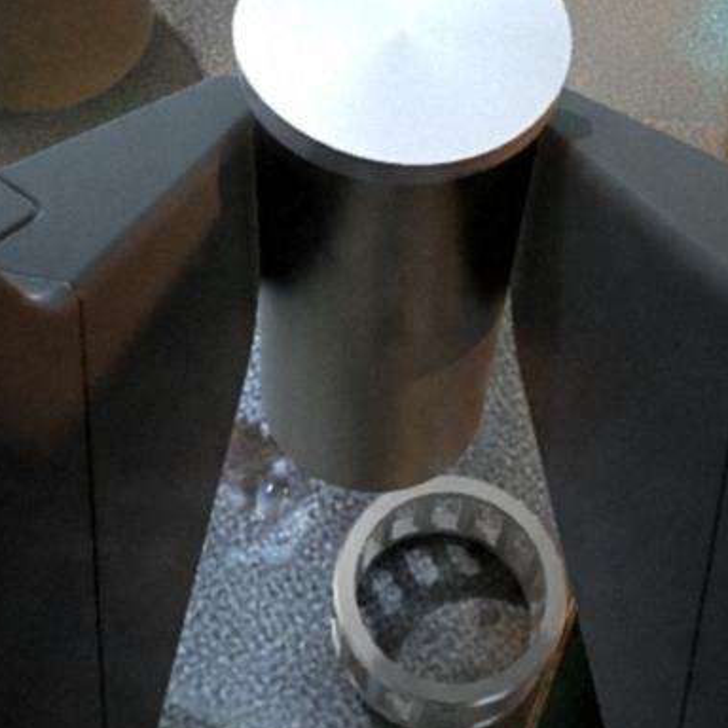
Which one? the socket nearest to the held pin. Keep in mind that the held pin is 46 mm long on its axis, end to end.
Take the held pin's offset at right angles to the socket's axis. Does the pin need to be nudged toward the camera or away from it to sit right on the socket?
Toward it

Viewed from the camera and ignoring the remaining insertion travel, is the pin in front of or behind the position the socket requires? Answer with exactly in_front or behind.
behind

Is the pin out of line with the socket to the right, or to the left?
left

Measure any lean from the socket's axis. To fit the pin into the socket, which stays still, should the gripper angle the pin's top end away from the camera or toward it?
Angle the top end 5 degrees toward the camera.

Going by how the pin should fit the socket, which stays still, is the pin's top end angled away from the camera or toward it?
The top end is angled 5 degrees away from the camera.
